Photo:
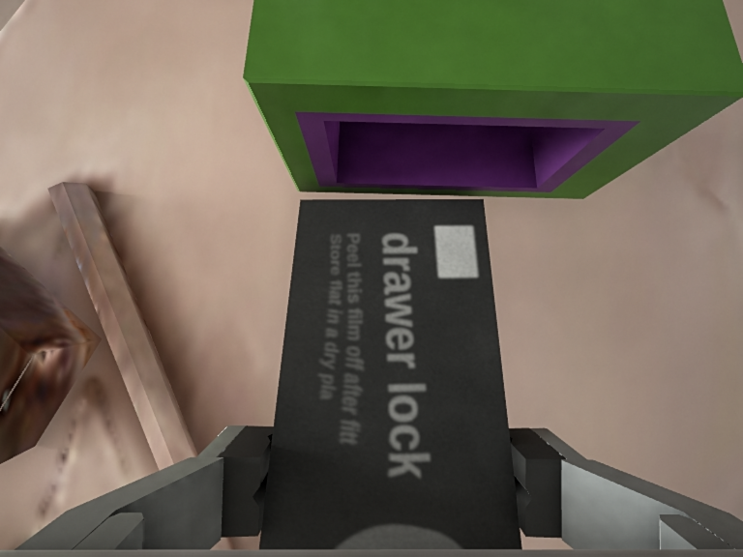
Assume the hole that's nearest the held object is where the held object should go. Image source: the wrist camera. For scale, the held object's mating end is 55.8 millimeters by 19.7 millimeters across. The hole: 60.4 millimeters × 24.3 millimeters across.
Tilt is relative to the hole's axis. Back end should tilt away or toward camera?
toward

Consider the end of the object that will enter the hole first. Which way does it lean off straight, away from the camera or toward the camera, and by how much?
Toward the camera, 1.6°

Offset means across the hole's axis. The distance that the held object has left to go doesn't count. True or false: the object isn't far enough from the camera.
False

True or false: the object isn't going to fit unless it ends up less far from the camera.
True

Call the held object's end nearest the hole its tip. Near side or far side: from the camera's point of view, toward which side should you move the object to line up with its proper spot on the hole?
Near side

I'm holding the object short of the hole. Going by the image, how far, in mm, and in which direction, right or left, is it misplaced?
16.9 mm, left
